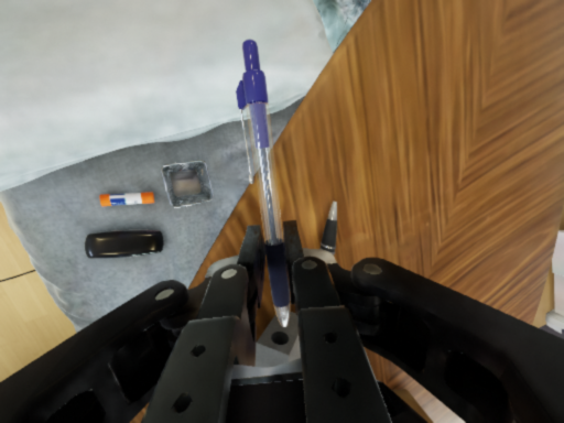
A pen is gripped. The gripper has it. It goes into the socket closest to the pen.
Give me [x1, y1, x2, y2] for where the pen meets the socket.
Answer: [210, 260, 330, 380]
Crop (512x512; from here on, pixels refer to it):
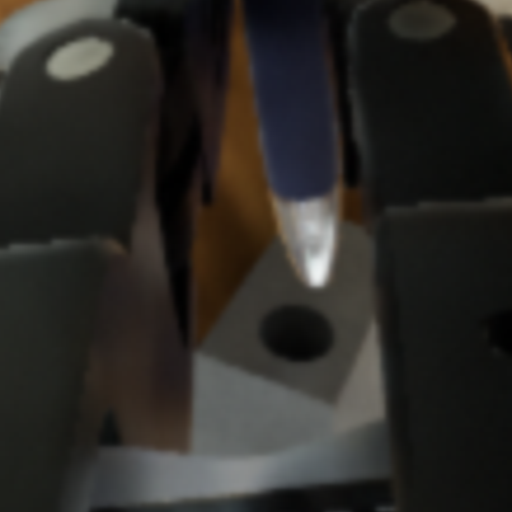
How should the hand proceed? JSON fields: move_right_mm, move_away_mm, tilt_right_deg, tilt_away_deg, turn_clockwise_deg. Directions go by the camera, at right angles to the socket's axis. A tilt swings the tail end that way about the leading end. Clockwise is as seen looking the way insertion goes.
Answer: {"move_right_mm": -2.0, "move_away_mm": 2.5, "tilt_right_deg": 10, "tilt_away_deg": 10, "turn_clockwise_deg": 0}
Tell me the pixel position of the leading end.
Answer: (316, 276)
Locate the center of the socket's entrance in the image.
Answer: (296, 332)
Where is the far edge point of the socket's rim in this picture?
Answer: (299, 305)
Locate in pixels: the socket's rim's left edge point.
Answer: (258, 327)
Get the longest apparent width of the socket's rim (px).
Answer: 77
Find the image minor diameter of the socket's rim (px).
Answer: 56
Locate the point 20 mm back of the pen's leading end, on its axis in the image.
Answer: (302, 160)
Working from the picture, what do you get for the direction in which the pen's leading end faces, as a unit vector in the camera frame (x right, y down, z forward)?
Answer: [0.10, 0.94, 0.33]
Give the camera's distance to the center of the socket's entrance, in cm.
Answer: 15.7 cm
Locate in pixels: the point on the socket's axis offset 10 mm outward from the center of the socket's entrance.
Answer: (302, 270)
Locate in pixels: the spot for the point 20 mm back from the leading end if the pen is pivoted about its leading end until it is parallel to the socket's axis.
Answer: (329, 145)
